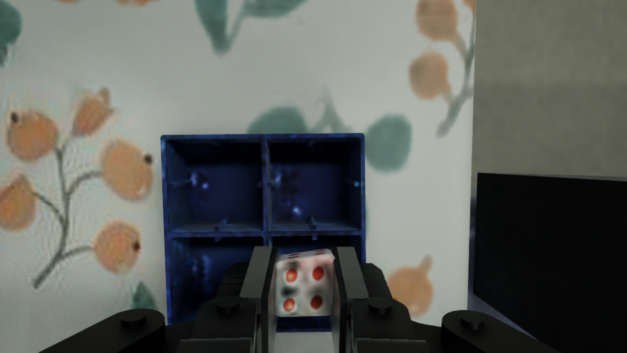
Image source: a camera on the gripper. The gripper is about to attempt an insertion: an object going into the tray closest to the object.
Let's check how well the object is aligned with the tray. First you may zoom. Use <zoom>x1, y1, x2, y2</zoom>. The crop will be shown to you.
<zoom>210, 113, 450, 353</zoom>
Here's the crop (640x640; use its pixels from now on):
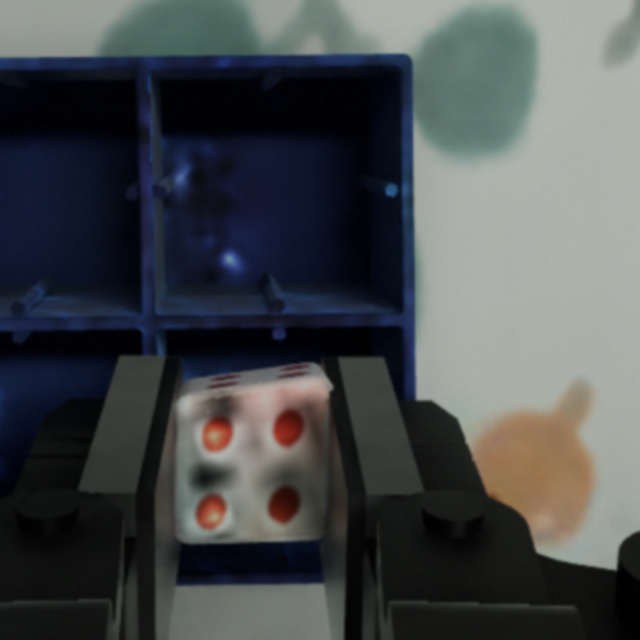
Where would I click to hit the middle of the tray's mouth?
(280, 450)
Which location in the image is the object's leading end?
(252, 437)
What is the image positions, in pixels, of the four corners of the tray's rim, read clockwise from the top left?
(154, 329), (403, 325), (405, 570), (157, 576)
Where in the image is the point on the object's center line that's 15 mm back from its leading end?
(253, 459)
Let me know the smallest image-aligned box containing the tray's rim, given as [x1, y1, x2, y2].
[154, 325, 405, 576]
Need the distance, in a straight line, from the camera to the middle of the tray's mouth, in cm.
16.9 cm
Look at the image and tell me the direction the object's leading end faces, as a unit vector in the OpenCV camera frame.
[-0.02, 0.04, 1.00]
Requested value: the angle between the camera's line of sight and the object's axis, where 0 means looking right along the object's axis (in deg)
8 degrees
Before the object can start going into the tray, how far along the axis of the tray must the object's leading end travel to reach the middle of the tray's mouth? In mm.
Unclear from nearly end-on: about 0 to 15 mm. A side view would settle it.
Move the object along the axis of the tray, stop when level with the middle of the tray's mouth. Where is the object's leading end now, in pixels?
(250, 425)
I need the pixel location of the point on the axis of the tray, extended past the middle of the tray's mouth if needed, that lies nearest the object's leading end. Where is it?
(283, 463)
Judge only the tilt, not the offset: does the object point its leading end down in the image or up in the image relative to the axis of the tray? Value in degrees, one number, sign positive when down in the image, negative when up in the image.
4
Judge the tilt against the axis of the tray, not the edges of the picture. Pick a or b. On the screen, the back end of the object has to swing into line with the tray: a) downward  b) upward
a
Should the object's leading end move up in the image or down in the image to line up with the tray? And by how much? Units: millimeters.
down, 3 mm
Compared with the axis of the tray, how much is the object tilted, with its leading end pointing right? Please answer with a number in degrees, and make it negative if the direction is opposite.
1
